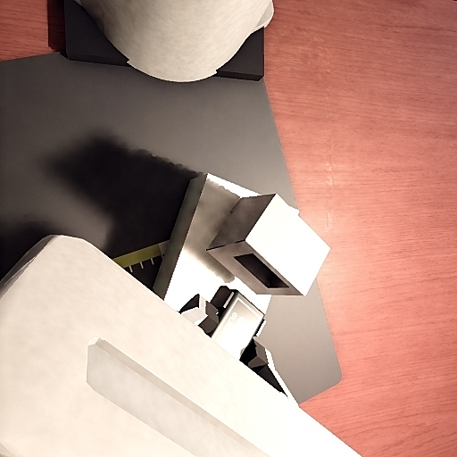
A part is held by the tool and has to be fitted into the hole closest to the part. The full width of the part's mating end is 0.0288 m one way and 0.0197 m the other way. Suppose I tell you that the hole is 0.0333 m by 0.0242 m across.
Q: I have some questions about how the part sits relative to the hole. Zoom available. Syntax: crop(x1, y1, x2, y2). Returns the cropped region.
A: crop(180, 240, 310, 370)
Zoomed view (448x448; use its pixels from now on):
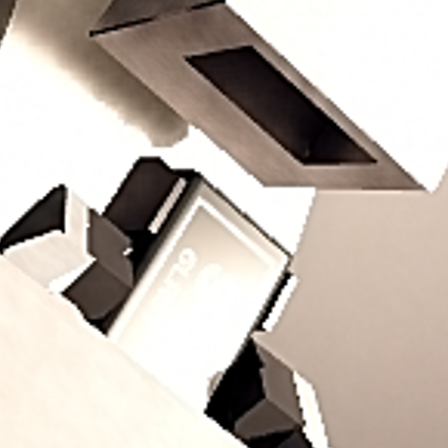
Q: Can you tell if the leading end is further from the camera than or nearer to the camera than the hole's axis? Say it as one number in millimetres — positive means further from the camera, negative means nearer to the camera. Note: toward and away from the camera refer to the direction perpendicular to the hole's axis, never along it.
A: 0.4
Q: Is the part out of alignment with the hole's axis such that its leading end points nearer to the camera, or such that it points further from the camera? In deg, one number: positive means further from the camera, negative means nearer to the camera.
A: 1.0
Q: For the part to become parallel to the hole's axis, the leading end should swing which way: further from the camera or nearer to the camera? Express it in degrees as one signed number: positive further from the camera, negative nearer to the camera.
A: -1.0
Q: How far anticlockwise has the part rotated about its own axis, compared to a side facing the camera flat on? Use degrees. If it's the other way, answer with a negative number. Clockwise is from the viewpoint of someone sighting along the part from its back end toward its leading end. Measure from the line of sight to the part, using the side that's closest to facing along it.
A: -28.5
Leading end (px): [220, 205]
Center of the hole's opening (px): [278, 109]
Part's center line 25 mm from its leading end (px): [145, 329]
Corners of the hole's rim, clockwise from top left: [182, 57], [250, 44], [380, 164], [302, 165]
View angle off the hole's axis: 68.0 degrees
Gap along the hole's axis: 21.1 mm
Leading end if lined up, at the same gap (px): [219, 203]
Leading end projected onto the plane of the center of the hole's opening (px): [279, 110]
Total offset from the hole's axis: 0.5 mm
